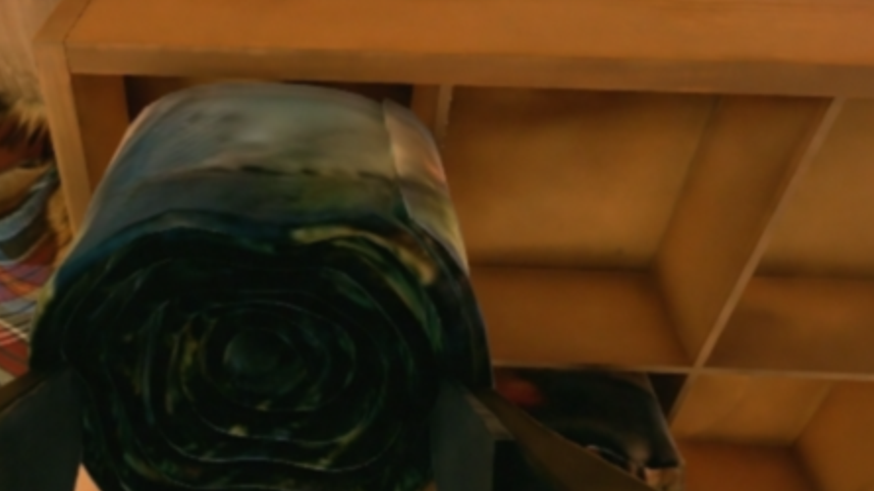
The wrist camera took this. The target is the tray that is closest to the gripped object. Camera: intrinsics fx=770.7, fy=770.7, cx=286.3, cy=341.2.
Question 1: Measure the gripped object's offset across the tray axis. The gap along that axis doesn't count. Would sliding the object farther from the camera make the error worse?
No
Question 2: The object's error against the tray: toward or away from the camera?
Toward
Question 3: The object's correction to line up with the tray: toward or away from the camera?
Away
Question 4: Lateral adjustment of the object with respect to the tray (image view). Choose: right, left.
Left
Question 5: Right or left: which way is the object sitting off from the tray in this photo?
right
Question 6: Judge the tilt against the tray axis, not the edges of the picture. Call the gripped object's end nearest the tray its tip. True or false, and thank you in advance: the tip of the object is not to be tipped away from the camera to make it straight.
True
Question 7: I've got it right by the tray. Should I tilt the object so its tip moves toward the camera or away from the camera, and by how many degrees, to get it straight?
Tip toward the camera, 5°
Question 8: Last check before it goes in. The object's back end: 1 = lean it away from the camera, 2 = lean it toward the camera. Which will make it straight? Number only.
1
